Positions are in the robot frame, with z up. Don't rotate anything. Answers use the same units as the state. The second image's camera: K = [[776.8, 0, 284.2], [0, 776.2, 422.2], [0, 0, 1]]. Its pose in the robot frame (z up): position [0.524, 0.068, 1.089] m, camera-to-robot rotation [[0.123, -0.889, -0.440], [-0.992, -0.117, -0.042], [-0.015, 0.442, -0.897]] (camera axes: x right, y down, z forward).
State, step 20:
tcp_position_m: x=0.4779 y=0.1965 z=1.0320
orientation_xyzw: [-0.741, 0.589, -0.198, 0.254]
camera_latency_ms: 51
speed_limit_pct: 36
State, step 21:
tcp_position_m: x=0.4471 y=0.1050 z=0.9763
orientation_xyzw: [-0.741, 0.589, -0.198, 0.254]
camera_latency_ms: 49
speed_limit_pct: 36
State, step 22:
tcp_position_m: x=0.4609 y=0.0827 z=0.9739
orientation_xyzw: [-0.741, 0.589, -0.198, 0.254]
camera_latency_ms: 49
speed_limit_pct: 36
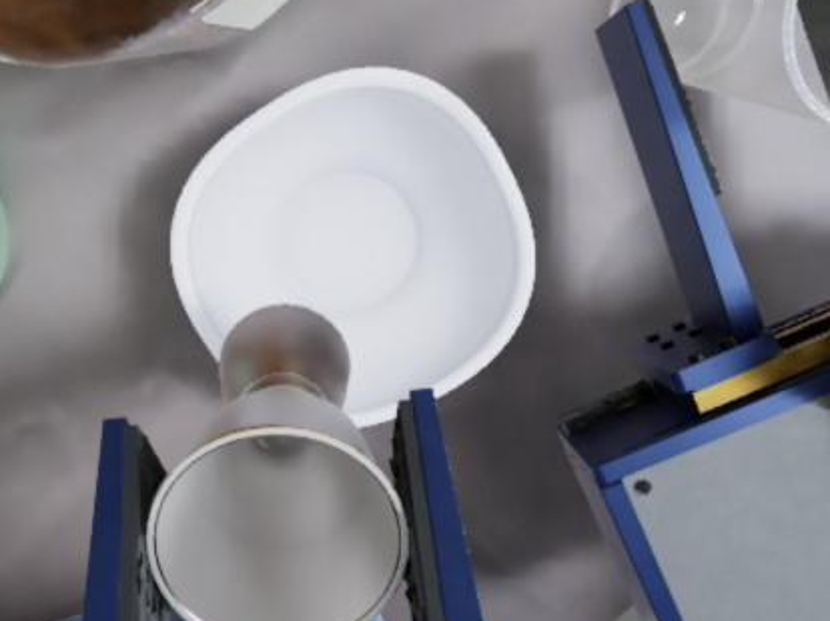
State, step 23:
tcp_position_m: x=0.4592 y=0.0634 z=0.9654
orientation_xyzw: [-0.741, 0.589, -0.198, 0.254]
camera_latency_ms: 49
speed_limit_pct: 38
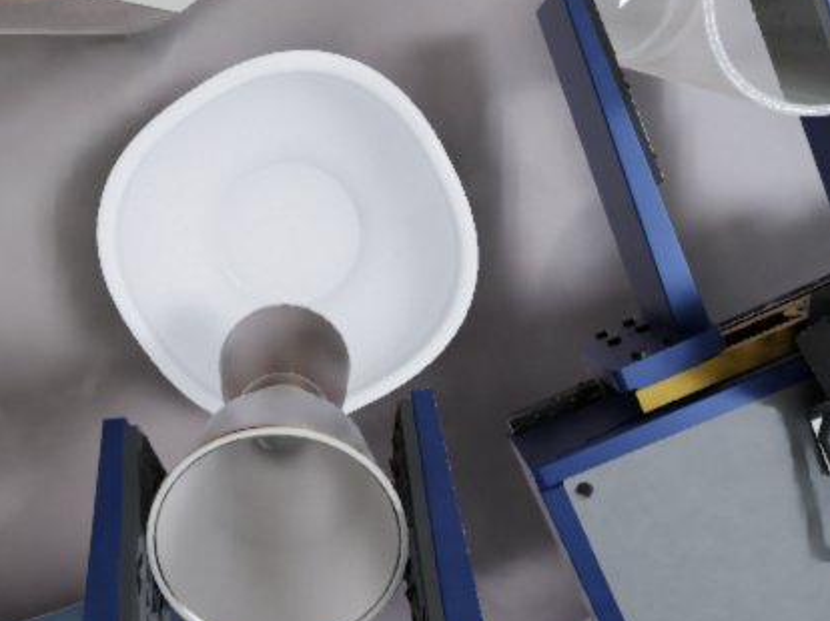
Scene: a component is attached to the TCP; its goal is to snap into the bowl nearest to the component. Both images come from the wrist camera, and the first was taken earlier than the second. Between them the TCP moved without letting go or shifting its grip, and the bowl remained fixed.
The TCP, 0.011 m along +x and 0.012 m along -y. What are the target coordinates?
x=0.4702 y=0.0514 z=0.9654
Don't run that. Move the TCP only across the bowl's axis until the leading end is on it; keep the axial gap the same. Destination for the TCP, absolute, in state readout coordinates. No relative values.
x=0.4813 y=0.0656 z=0.9654
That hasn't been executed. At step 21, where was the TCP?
x=0.4471 y=0.1050 z=0.9763
